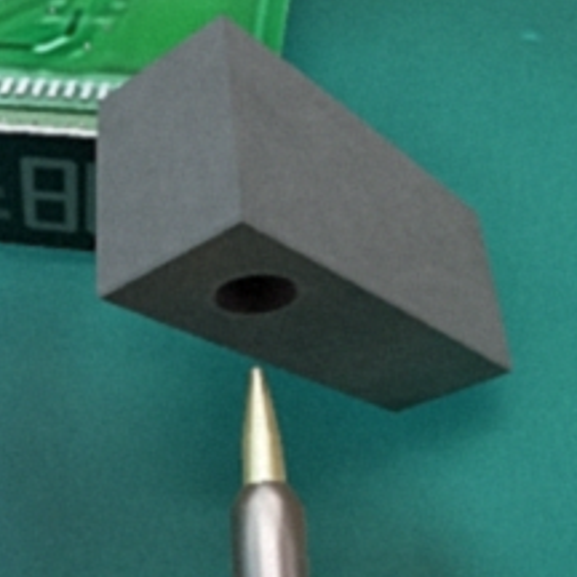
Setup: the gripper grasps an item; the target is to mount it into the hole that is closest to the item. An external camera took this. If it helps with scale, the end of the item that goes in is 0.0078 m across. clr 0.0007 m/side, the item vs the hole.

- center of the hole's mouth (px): [255, 295]
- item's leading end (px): [256, 366]
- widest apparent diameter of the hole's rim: 85 px
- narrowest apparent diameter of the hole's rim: 39 px
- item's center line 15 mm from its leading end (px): [265, 498]
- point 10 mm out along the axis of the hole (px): [264, 381]
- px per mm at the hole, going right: 9.3
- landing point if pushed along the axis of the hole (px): [251, 315]
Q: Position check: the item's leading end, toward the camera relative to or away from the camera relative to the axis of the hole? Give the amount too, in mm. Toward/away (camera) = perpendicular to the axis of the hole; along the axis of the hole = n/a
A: away, 4.9 mm
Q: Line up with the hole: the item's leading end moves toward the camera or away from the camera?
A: toward
